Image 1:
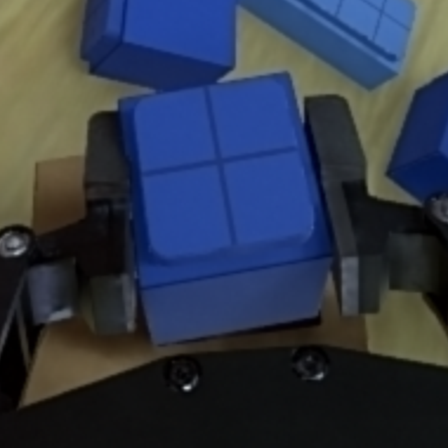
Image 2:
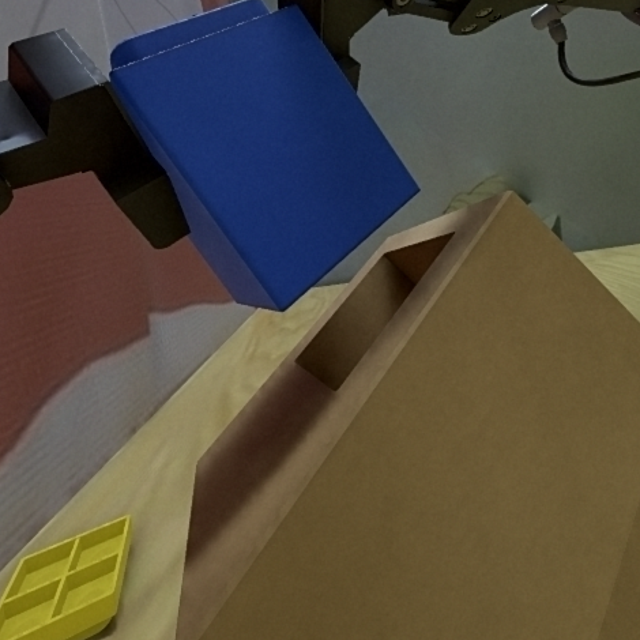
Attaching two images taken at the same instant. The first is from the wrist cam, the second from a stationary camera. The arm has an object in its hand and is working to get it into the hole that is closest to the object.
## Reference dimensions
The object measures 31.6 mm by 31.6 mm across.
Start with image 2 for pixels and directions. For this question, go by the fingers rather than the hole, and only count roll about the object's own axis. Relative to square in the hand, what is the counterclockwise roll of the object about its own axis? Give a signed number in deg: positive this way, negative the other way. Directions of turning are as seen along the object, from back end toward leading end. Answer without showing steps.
5
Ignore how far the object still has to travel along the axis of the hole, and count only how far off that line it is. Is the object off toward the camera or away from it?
toward
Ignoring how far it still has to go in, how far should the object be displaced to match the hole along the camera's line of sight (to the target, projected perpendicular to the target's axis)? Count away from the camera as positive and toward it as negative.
+4.2 mm
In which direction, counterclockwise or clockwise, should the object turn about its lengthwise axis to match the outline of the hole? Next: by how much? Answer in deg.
5° clockwise
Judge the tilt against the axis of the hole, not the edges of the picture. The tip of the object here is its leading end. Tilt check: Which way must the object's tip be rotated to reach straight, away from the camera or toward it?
The tip must be rotated 5° toward the camera.
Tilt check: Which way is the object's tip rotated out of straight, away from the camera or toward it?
The tip is rotated 5° away from the camera.
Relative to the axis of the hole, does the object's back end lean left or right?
Right
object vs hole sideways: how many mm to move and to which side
1.0 mm, left
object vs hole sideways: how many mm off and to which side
1.0 mm, right
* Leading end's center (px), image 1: (221, 242)
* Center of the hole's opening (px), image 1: (229, 249)
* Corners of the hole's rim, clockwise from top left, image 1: (149, 184), (296, 163), (322, 325), (155, 346)
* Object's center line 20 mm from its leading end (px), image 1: (220, 208)
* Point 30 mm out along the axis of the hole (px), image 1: (207, 183)
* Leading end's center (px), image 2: (322, 250)
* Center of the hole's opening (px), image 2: (367, 302)
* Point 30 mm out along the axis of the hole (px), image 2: (262, 196)
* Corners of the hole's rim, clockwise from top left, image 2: (384, 252), (456, 230), (336, 392), (293, 361)
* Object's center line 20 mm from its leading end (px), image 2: (261, 163)
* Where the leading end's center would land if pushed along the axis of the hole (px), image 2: (374, 302)
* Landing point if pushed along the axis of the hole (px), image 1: (231, 271)
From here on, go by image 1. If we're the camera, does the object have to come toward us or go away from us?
away from us
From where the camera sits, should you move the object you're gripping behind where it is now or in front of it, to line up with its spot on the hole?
Behind
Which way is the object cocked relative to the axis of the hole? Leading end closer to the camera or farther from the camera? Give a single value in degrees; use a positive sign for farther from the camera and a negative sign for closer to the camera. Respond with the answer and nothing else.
9
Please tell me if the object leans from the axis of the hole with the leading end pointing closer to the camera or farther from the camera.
Farther
